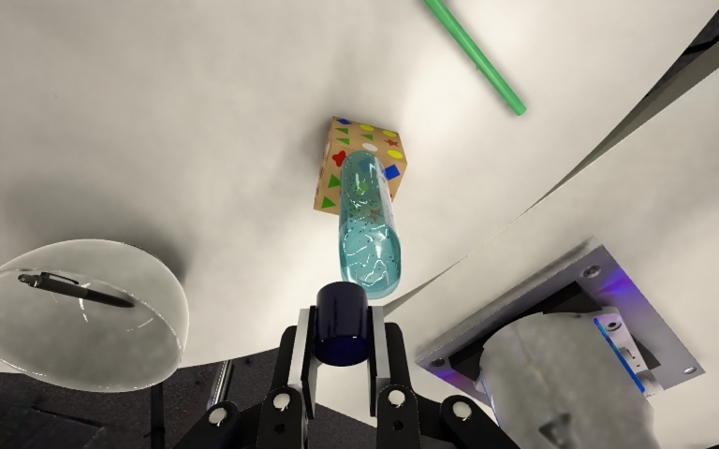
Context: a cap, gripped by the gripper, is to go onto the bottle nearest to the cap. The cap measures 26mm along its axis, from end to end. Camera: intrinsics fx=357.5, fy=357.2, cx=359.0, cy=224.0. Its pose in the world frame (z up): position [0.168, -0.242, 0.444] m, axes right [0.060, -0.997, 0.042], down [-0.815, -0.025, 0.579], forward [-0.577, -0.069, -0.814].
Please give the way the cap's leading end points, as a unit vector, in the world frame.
[0.09, 0.02, -1.00]
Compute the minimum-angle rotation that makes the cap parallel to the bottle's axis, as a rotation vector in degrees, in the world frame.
[-1, 5, 0]
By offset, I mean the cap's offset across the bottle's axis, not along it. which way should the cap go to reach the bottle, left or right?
right
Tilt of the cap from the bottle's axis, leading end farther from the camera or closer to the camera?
Closer
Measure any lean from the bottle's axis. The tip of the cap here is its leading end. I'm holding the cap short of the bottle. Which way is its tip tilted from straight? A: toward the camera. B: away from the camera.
A
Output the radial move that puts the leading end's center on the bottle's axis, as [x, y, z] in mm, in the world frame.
[0.5, -13.6, 0.0]
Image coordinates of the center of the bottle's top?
(370, 270)
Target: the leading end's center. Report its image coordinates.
(342, 297)
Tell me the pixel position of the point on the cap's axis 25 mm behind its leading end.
(343, 349)
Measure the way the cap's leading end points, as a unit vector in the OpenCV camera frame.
[-0.06, -0.65, 0.76]
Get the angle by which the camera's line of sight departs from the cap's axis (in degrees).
52°
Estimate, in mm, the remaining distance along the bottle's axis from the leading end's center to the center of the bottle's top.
17.3 mm
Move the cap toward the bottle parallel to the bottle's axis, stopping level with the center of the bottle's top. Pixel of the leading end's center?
(341, 270)
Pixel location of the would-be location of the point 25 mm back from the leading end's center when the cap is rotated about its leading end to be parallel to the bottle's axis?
(342, 345)
